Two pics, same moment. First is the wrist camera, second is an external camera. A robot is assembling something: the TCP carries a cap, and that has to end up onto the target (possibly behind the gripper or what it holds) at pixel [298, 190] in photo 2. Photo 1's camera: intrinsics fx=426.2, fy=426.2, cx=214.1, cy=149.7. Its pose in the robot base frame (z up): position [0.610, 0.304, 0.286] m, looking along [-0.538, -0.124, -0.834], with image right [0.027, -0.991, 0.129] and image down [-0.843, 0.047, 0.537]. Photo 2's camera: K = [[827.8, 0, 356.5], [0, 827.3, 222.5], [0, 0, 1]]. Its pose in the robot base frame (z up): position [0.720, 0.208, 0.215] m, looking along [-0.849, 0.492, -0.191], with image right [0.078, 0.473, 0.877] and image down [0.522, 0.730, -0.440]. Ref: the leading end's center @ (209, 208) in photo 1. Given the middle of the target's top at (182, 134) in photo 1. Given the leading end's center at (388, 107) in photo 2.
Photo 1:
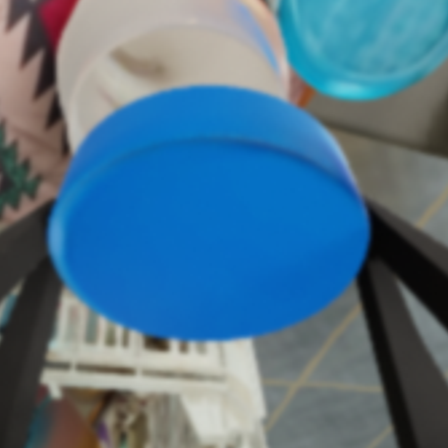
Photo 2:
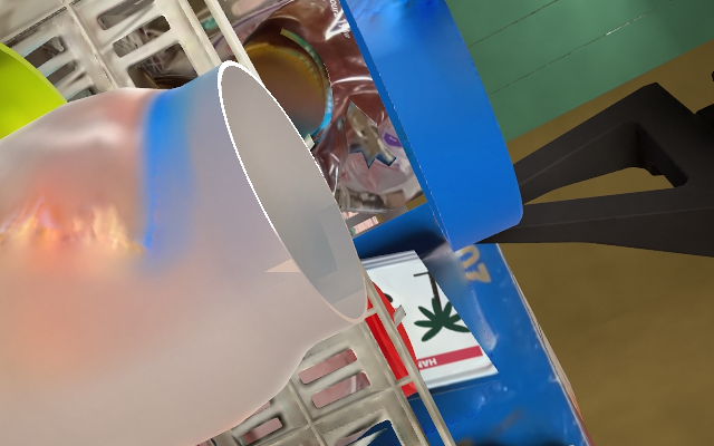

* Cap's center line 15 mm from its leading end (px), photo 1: (210, 251)
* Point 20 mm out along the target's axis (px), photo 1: (187, 170)
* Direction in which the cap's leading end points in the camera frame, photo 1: [-0.02, -0.61, 0.79]
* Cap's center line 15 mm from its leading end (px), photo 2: (444, 82)
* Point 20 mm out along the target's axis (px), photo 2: (369, 154)
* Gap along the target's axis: 29.0 mm
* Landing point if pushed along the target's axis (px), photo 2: (287, 161)
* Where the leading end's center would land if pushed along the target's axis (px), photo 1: (198, 152)
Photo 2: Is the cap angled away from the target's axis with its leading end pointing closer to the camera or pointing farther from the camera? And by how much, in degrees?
Closer, 7.1°
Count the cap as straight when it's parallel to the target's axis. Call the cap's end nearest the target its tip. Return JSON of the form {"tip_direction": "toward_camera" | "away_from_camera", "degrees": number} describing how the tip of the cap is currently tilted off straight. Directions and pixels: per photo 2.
{"tip_direction": "toward_camera", "degrees": 7.1}
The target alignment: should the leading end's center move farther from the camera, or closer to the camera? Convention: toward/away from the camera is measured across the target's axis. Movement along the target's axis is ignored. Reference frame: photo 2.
Closer
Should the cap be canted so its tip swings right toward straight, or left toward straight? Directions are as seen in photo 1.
Left
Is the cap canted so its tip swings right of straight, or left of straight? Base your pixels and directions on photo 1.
Right
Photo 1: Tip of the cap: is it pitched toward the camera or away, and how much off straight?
Toward, 4.2°
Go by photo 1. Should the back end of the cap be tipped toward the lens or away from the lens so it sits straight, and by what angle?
Toward the lens, 4.2°
